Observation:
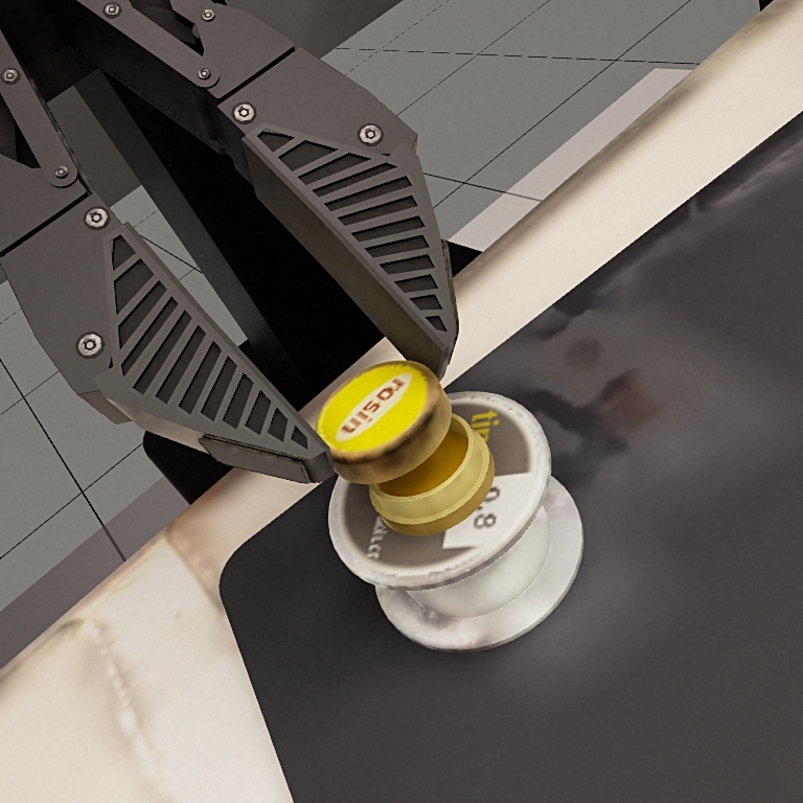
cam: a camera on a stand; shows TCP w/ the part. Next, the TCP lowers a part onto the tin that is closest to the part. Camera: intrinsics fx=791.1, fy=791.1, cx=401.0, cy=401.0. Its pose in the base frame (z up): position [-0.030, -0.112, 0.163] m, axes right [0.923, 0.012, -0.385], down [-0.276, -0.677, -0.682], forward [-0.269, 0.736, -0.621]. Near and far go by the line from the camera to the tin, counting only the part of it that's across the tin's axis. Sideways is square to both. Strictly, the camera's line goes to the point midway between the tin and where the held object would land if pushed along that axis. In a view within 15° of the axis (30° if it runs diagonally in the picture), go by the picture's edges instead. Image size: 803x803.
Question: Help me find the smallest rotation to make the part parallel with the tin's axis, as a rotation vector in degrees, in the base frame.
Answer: [0, 1, 0]
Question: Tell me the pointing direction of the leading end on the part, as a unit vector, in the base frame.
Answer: [0.02, 0.00, -1.00]
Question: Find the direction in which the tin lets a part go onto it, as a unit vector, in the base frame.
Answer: [0.00, 0.00, -1.00]
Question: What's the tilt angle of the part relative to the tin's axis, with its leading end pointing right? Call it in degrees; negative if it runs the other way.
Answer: 1.2
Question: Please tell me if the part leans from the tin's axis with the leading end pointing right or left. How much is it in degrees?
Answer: Right, 1.2 degrees
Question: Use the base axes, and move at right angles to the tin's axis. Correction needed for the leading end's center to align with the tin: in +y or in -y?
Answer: -y
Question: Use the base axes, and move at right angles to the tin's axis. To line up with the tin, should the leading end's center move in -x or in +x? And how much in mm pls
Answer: +x, 3.4 mm
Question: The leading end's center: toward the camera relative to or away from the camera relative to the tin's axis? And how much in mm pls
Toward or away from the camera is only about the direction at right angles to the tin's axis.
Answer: Away, 1.9 mm
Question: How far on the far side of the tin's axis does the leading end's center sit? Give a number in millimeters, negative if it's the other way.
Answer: 1.9
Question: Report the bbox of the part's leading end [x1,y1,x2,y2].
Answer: [329, 381, 451, 484]
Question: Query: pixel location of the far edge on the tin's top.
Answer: (398, 421)
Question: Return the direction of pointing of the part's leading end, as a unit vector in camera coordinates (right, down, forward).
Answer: [0.40, 0.67, 0.62]
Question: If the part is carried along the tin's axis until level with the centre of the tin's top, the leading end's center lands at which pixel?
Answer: (403, 455)
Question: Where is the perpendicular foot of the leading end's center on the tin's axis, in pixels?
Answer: (403, 428)
